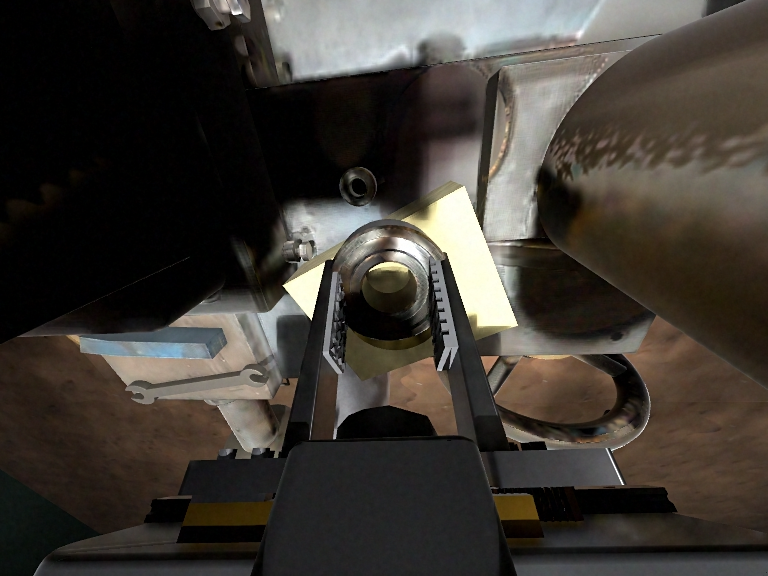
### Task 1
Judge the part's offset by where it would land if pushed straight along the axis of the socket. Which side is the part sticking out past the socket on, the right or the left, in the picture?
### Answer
left
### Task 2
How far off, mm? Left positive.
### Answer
4 mm
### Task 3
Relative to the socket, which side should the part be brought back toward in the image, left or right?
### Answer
Right
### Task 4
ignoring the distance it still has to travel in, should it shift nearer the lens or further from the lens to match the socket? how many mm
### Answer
further from the lens, 25 mm
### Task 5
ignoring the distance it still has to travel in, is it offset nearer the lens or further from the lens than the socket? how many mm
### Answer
nearer the lens, 25 mm
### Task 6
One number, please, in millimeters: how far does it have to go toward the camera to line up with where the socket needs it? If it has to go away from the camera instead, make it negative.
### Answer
-25 mm
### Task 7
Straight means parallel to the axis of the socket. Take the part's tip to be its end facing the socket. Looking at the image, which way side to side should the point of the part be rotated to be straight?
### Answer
Right
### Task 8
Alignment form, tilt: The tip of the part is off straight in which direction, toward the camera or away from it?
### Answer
The tip is off straight by 6° away from the camera.
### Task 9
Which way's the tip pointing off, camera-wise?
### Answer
Away from the camera.
